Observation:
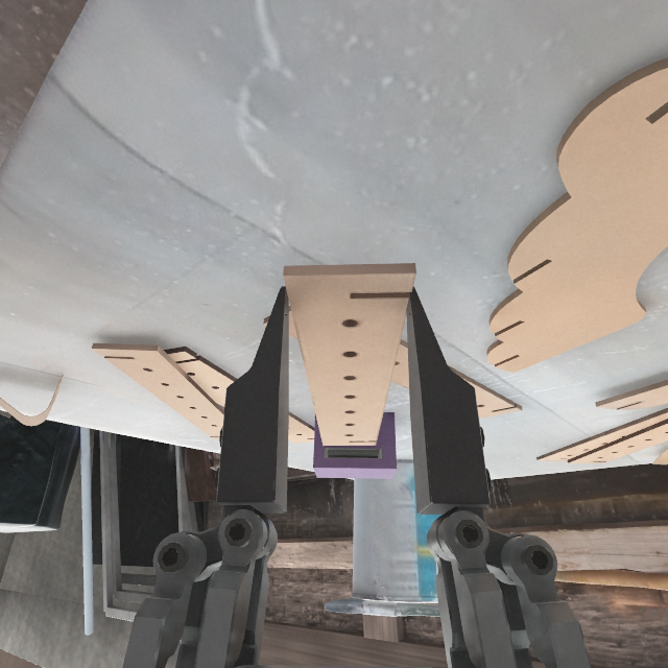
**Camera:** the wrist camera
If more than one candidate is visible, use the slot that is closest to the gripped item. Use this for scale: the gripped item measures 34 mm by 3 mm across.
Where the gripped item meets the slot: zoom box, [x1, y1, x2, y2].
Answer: [300, 360, 420, 480]
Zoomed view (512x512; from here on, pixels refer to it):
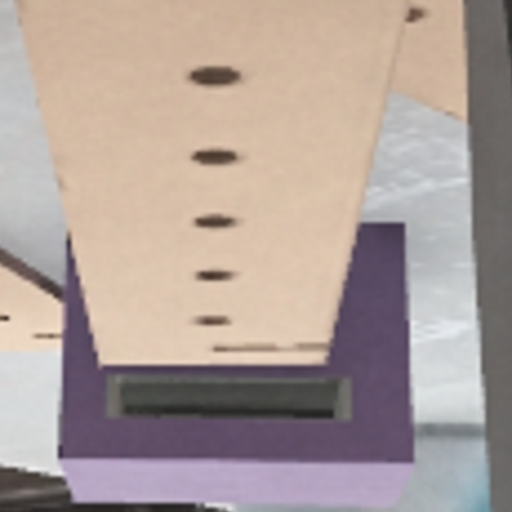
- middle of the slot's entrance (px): (228, 397)
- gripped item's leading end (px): (212, 354)
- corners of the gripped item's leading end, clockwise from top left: (100, 345), (324, 343), (325, 363), (100, 365)
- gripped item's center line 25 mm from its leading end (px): (212, 314)
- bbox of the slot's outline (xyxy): [115, 376, 342, 418]
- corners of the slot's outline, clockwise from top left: (116, 376), (341, 379), (342, 418), (115, 415)
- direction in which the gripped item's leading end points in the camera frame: [0.03, 0.44, 0.90]
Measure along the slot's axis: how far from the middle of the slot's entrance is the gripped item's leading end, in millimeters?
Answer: Hard to tell when looking along the axis: probably 14 to 48 mm. A side view would settle it.
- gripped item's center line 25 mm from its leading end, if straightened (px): (211, 312)
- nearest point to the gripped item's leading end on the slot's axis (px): (228, 351)
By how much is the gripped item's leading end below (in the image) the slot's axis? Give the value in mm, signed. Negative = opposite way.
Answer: 0.4
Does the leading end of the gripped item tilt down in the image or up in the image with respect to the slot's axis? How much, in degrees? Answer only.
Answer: 1 degree up
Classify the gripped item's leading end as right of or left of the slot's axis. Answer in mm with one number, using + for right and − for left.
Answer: -2.4
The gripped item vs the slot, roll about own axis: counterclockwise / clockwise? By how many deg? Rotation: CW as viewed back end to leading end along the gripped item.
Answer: 1 degree counterclockwise
